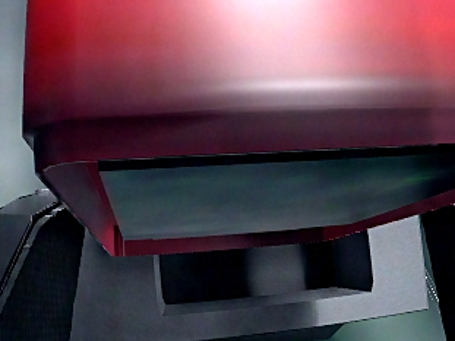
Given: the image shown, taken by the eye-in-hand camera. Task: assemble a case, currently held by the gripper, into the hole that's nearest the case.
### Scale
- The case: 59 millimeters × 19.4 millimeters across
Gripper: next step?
Swing the case's back end 4° left and 3° toward the bottom of the picture, pivoting on its leading end. Shift the case 13.6 mm right and 14.2 mm toward the bottom of the picture. Then guide it straight in.
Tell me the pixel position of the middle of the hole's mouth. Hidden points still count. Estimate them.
[266, 267]
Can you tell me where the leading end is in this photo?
[217, 214]
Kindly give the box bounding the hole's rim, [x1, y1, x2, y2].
[151, 218, 374, 316]
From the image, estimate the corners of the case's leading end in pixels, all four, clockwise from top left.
[109, 185], [313, 174], [321, 242], [113, 257]
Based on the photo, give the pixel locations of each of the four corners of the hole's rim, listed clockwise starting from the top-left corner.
[151, 238], [366, 218], [374, 291], [158, 316]
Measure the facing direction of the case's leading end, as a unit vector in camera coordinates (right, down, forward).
[-0.15, 0.22, 0.96]
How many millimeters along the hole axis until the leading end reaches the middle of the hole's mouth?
Can't tell exactly from nearly end-on: about 0 to 10 mm. A look from the side would settle it.
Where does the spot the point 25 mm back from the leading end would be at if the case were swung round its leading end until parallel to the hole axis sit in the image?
[224, 205]
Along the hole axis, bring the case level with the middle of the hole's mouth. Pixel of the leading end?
[216, 215]
